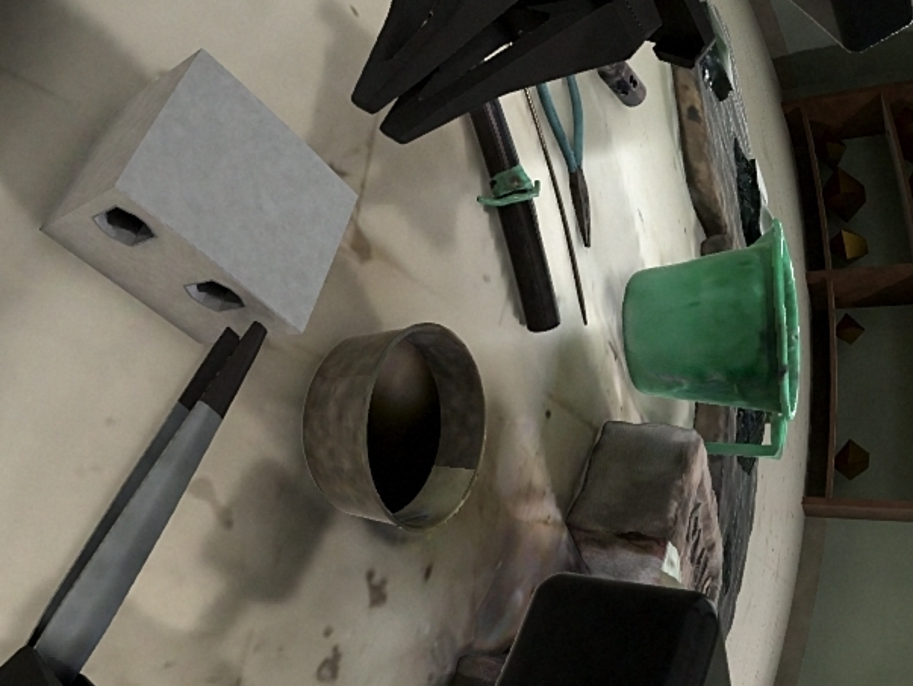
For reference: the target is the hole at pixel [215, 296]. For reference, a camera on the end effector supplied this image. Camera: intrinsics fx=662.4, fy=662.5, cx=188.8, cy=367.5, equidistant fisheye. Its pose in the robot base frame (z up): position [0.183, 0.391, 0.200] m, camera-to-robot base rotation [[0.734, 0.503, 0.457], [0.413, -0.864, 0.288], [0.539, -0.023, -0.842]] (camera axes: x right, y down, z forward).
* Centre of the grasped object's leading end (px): [246, 329]
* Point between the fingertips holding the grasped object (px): [39, 673]
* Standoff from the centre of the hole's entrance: 4.0 mm
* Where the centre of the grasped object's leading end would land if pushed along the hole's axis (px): [251, 318]

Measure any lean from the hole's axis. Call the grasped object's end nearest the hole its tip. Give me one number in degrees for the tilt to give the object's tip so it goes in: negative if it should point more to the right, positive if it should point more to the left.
+5°

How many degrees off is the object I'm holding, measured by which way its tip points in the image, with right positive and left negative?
5°

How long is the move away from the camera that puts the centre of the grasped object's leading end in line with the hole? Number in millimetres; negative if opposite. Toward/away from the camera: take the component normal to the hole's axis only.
-2.9

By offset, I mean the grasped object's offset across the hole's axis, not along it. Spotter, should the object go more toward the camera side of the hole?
Yes

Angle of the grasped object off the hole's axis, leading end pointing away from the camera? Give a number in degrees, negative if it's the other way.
6

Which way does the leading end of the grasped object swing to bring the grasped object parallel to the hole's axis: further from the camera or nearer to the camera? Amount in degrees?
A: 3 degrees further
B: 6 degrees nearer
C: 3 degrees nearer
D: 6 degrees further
B

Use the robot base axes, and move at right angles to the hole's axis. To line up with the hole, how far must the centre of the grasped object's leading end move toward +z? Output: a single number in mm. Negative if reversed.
-3.8

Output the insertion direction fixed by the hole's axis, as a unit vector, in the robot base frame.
[0.00, 1.00, 0.00]

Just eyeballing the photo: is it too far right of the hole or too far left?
It's too far right.

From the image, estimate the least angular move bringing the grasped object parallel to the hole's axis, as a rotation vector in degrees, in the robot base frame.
[3, 0, 7]
